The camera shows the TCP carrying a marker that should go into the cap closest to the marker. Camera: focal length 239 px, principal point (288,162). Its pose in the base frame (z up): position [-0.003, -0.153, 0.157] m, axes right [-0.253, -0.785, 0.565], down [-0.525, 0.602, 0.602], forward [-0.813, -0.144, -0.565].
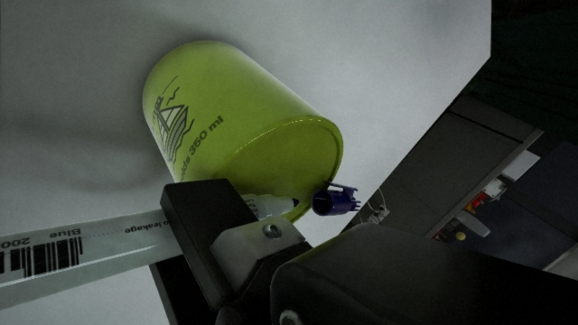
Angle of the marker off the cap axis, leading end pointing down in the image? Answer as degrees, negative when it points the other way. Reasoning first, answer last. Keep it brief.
Leading end at (298,201)
50 mm back along its center line: (204,223)
If it were straight, that would be at (209,199)
The difference has a component of 24.8 px down in the image
At about 3.01 px/mm, that's 24.8 / 3.01 = 8.2 mm
Its back end leans asin(8.2 / 50) = 9° that way, so its leading end points up in the image
Answer: -9
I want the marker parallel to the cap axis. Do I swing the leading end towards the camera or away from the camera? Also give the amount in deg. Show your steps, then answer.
If it were straight, the marker would be seen about 37° from end-on
It's seen about 41° from end-on
Its back end leans 41 - 37 = 4° away from the camera, so its leading end points towards the camera
Answer: Away, 4°
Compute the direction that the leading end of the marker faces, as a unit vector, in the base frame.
[-0.76, -0.65, -0.06]
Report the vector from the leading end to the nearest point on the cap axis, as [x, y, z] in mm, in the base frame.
[-0.1, 0.2, -0.2]
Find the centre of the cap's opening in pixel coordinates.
(321,202)
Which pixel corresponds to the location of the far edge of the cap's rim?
(312,202)
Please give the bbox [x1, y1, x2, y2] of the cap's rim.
[312, 190, 332, 214]
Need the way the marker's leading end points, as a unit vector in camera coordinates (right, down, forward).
[0.67, -0.03, 0.74]
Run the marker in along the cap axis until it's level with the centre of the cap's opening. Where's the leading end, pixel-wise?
(322,202)
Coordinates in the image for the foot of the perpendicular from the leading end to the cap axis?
(297,201)
